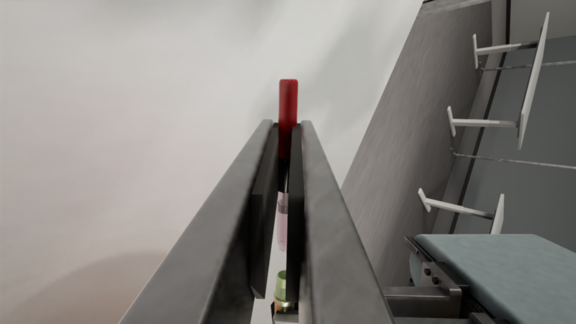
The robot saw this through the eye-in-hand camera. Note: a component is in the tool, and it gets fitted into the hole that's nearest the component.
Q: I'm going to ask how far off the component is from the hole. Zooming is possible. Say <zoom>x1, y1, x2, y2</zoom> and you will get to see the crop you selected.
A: <zoom>180, 144, 360, 324</zoom>
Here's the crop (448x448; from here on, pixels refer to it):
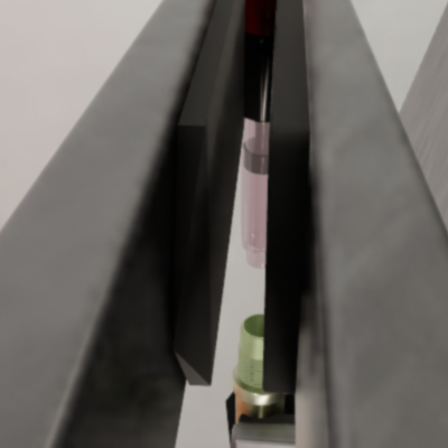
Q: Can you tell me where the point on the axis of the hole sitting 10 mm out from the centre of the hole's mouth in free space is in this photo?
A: (263, 277)
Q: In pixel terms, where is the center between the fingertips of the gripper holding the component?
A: (264, 32)
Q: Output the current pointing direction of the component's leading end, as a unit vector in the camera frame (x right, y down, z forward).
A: [-0.02, 0.93, 0.38]
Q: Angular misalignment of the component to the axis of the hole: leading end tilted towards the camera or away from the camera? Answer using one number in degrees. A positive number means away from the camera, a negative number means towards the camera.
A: 13
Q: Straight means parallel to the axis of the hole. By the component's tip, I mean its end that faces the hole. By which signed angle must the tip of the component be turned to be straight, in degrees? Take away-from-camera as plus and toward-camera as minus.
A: -13°
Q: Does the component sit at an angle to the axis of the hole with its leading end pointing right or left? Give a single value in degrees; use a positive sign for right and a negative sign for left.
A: 0
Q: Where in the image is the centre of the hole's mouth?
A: (262, 325)
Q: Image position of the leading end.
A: (260, 257)
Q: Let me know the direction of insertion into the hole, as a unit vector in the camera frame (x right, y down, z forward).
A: [-0.03, 0.99, 0.16]
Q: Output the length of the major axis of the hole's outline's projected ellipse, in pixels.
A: 37 px
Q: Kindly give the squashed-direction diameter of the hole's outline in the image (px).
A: 23 px
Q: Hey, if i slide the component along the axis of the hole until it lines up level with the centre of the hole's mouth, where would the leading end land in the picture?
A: (258, 345)
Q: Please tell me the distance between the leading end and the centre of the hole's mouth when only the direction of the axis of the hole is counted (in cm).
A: 1.73 cm
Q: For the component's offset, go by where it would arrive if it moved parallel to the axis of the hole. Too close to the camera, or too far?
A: Too close.
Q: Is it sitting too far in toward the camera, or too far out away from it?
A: Too far in toward the camera
